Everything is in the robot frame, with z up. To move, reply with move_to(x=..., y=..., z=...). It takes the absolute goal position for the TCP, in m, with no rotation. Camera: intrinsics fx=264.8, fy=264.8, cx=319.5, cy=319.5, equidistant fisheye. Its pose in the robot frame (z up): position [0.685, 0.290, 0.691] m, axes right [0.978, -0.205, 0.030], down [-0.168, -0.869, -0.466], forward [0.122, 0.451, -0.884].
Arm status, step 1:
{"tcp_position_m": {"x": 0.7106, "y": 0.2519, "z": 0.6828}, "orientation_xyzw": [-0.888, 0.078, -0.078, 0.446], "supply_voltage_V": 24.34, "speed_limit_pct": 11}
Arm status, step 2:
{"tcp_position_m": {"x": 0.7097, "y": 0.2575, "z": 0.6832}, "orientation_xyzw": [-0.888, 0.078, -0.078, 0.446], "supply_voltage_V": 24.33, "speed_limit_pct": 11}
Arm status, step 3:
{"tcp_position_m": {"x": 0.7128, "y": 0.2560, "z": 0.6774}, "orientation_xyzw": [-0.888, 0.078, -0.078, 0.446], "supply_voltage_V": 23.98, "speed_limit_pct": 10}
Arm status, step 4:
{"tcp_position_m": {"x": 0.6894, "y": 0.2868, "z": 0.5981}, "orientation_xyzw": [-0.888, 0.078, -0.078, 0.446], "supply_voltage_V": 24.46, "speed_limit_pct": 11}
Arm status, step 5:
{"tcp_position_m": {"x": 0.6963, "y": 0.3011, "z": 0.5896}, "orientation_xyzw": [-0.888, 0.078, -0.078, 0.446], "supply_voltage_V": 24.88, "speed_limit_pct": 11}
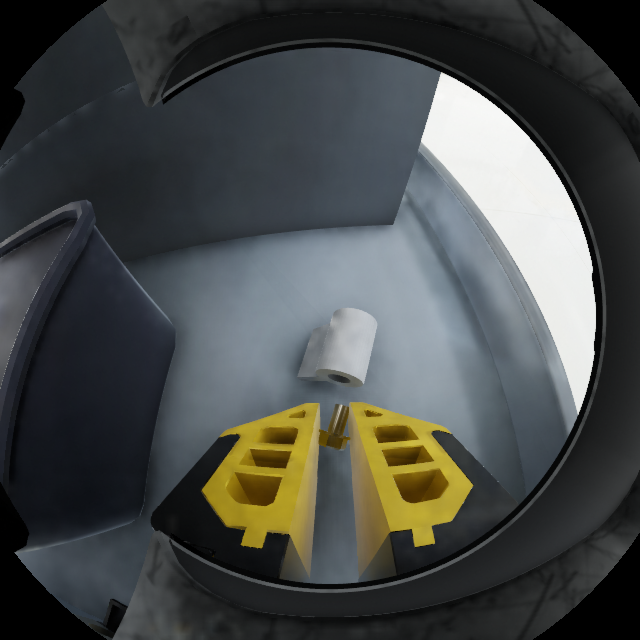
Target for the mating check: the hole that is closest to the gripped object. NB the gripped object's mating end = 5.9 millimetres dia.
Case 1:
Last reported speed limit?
11%
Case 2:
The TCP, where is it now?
{"x": 0.6963, "y": 0.3011, "z": 0.5896}
